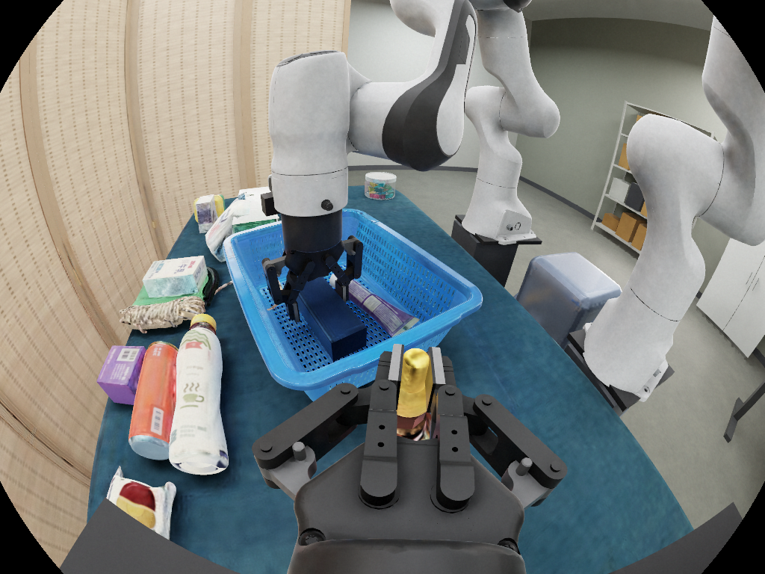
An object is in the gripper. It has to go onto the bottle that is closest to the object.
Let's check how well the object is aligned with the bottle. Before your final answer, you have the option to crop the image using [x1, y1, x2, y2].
[340, 350, 470, 480]
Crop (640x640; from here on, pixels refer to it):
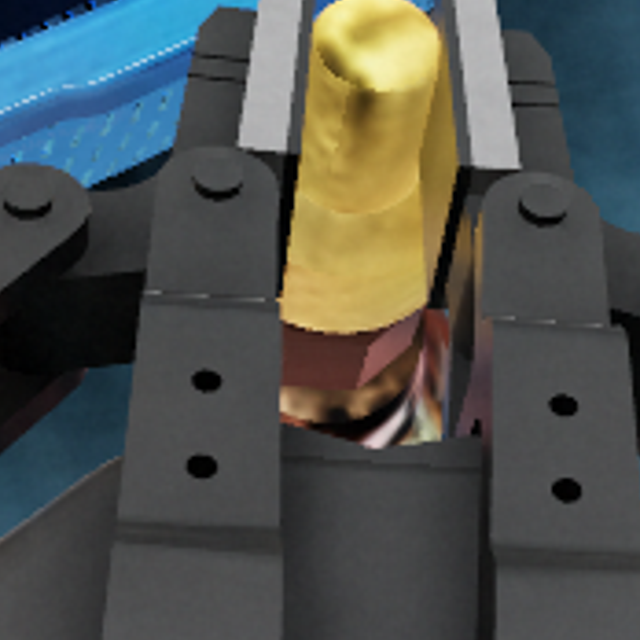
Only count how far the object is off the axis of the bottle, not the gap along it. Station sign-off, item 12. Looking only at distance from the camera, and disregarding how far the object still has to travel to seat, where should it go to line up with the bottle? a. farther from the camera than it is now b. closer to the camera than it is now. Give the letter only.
b
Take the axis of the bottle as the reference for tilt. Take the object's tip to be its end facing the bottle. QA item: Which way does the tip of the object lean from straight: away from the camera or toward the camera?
The tip leans 3° away from the camera.
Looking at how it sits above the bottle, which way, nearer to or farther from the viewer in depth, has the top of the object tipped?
Toward the viewer
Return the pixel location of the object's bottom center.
(336, 228)
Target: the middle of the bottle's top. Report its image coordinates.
(329, 260)
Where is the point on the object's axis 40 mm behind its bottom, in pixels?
(371, 64)
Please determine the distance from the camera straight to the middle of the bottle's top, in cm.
21.3 cm
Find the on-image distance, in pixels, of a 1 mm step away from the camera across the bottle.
5.8
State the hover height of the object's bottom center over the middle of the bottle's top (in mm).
2 mm
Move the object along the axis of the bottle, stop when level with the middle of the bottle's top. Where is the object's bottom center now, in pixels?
(334, 237)
